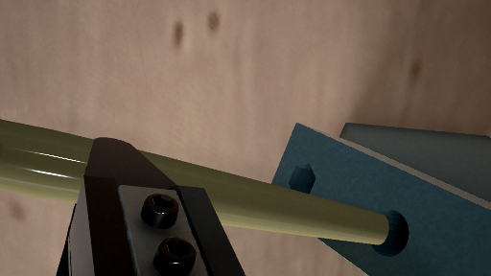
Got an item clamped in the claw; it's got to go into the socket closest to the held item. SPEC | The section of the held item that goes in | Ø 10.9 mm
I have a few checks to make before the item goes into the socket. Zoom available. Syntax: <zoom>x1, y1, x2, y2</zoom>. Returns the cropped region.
<zoom>260, 86, 450, 276</zoom>
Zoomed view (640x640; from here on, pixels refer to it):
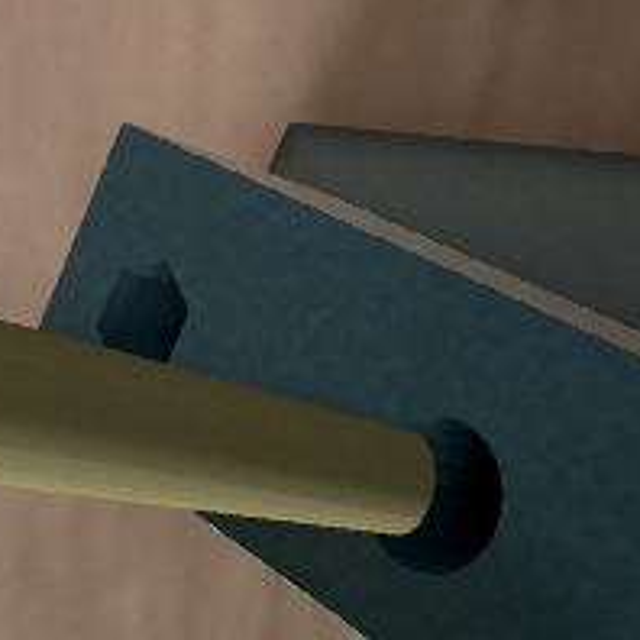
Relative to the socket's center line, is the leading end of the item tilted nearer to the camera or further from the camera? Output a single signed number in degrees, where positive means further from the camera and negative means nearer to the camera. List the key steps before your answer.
If it were straight, the item would be seen about 35° from end-on
It's seen about 55° from end-on
Its back end leans 55 - 35 = 20° further from the camera, so its leading end points nearer to the camera
Answer: -20
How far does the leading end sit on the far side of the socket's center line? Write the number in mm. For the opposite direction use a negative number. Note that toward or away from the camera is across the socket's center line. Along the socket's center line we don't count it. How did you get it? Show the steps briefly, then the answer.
Leading end at (402, 481), socket at (431, 494)
Gap along the axis ≈ 1.6 mm
Pushed straight in, it lands at (413, 484)
Its miss has a component of 19.6 px further from the camera
Scale that way ≈ 10.5 px/mm
Offset = 19.6 / 10.5 = 1.9 mm
Answer: 1.9
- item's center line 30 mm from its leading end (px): (73, 417)
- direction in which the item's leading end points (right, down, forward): [0.92, 0.22, 0.31]
